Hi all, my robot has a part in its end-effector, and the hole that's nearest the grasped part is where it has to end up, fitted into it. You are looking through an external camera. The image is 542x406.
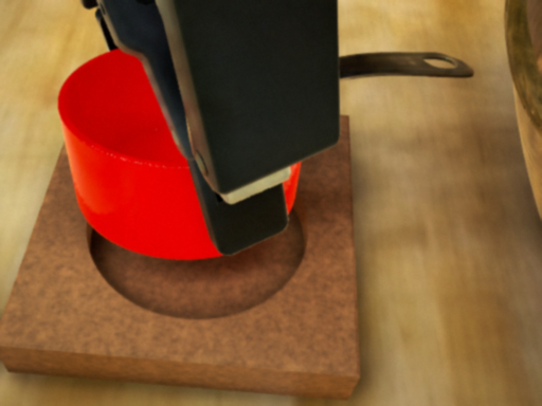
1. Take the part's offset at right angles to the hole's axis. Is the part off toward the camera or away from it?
away
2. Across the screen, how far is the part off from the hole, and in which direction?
3.8 mm to the left
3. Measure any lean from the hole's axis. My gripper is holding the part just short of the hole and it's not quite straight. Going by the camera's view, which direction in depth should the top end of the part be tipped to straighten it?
Toward the camera
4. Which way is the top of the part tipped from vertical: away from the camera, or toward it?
away
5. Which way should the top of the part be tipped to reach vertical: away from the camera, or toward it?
toward
